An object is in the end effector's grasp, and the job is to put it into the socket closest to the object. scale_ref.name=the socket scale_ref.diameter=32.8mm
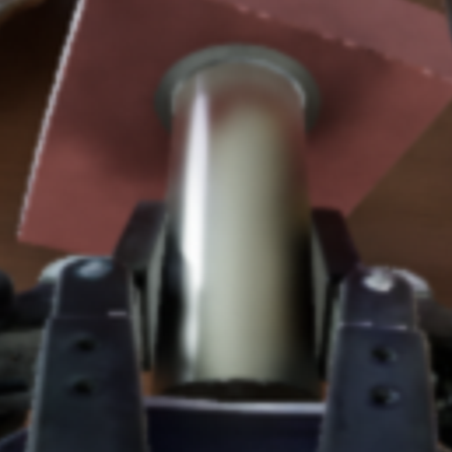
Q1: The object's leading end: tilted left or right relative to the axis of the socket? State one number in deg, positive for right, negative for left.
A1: 0

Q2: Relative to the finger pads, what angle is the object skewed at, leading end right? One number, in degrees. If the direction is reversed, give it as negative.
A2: -1

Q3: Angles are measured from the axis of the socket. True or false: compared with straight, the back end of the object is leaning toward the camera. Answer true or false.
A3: true

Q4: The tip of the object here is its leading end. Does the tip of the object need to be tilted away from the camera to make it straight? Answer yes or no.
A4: no

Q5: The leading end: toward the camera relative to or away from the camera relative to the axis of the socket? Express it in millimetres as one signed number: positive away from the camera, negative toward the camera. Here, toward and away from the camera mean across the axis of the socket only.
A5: -0.2

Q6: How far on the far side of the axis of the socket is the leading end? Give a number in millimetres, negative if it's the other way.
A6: -0.2
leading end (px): (238, 111)
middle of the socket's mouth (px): (237, 106)
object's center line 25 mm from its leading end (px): (238, 190)
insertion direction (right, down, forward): [-0.01, -0.82, 0.57]
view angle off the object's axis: 44 deg
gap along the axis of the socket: 1.8 mm
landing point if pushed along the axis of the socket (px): (238, 105)
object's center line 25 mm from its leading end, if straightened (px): (239, 192)
